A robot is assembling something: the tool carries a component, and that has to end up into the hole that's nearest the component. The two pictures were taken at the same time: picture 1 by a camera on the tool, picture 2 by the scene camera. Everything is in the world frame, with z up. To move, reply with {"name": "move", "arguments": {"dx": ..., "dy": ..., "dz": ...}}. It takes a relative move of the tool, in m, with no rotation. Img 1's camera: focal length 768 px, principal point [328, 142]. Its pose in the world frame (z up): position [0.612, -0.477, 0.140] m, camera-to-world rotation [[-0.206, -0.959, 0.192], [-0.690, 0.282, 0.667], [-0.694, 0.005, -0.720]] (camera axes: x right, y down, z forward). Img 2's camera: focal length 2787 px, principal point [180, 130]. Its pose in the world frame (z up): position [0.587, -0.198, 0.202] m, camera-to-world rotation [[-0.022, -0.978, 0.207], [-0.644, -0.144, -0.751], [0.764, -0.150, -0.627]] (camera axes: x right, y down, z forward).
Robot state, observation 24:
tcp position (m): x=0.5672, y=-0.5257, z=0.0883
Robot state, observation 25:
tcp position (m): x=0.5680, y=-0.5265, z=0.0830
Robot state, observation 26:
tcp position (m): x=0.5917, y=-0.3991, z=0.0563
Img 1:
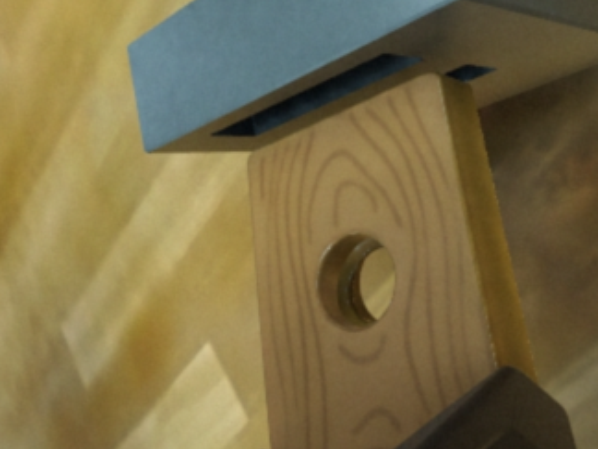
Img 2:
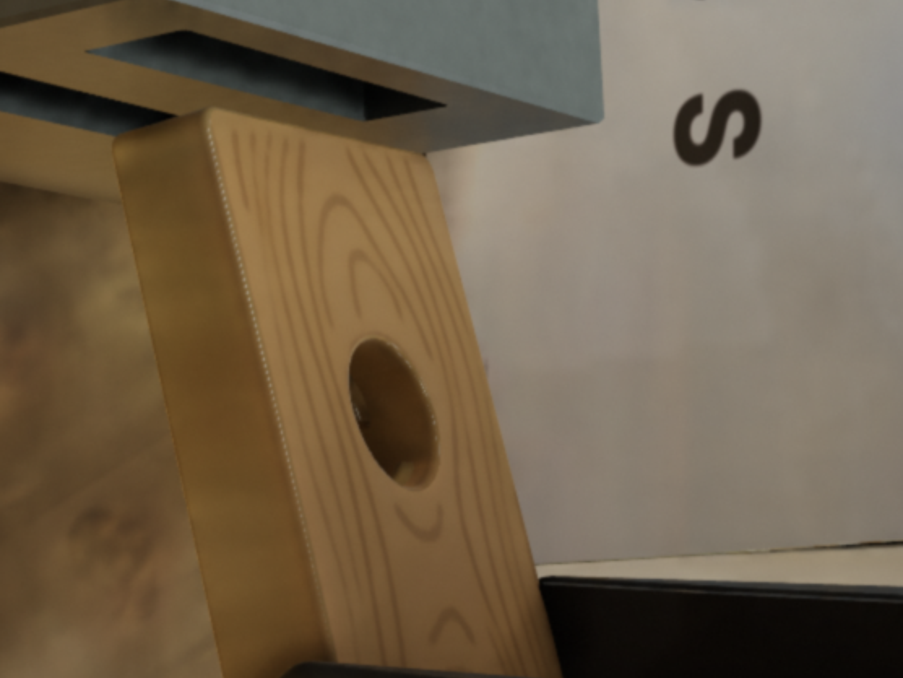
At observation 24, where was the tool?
x=0.5672, y=-0.5257, z=0.0883
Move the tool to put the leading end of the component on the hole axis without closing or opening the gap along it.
{"name": "move", "arguments": {"dx": 0.0000, "dy": 0.0045, "dz": 0.0036}}
